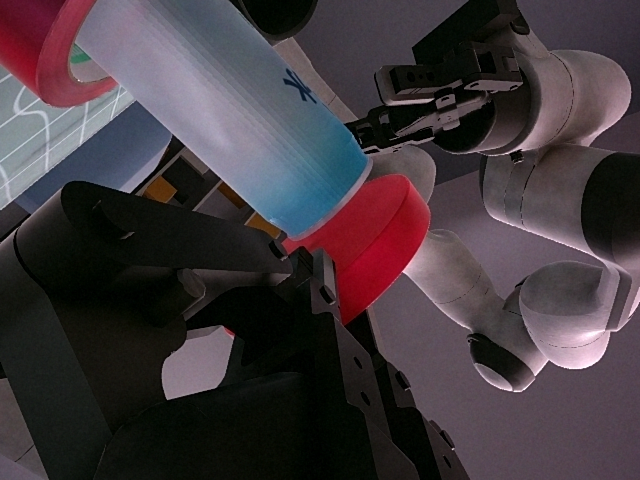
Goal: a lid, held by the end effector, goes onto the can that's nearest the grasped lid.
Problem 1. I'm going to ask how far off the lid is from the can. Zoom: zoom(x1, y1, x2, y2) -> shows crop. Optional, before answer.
zoom(120, 70, 440, 390)
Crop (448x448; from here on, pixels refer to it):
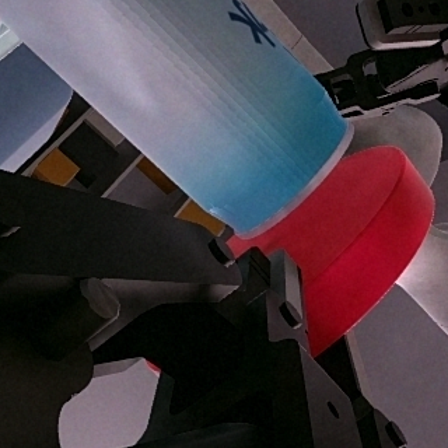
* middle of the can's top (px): (294, 181)
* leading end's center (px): (267, 248)
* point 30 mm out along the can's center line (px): (357, 244)
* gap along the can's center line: 6 mm
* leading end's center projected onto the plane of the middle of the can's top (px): (253, 234)

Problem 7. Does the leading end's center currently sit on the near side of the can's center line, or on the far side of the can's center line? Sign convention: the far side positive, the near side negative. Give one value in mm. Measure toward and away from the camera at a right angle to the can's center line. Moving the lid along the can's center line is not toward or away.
-10

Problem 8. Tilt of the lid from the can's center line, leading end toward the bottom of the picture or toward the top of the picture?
up

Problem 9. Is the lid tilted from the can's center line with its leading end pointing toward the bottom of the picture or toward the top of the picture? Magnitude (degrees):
up, 6 degrees
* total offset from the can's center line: 22 mm
